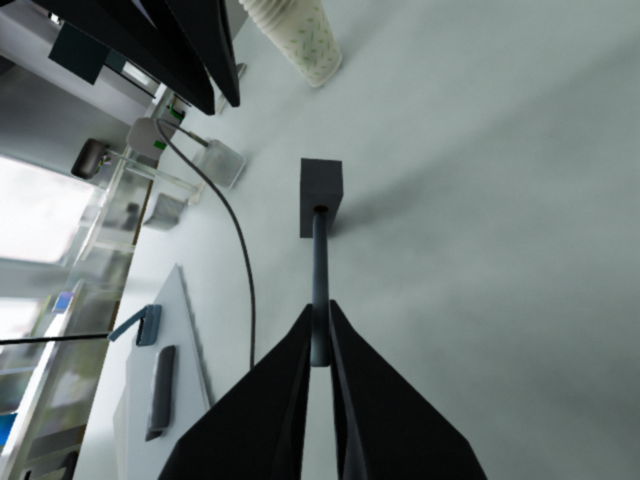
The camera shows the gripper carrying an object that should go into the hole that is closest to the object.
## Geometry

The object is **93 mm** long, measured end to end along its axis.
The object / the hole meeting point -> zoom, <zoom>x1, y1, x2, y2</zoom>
<zoom>270, 170, 370, 270</zoom>
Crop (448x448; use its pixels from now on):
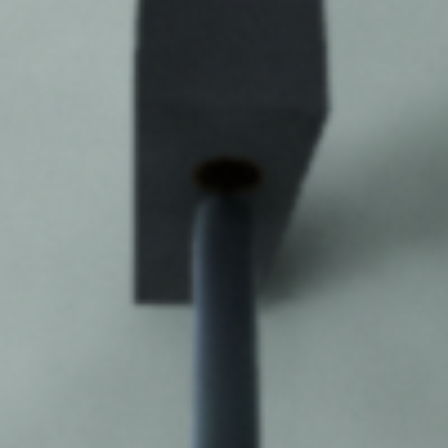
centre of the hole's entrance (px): (227, 175)
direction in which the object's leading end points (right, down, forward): [0.00, -0.83, 0.56]

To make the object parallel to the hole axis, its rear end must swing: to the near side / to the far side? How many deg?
13 degrees to the far side
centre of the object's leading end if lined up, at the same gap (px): (227, 185)
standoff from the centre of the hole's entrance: 1.7 mm
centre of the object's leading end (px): (225, 210)
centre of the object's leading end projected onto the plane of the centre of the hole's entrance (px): (225, 201)

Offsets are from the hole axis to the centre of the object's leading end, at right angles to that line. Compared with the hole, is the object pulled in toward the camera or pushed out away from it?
Pushed out

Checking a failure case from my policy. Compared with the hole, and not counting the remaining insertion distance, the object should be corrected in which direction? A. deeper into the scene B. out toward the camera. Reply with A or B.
B
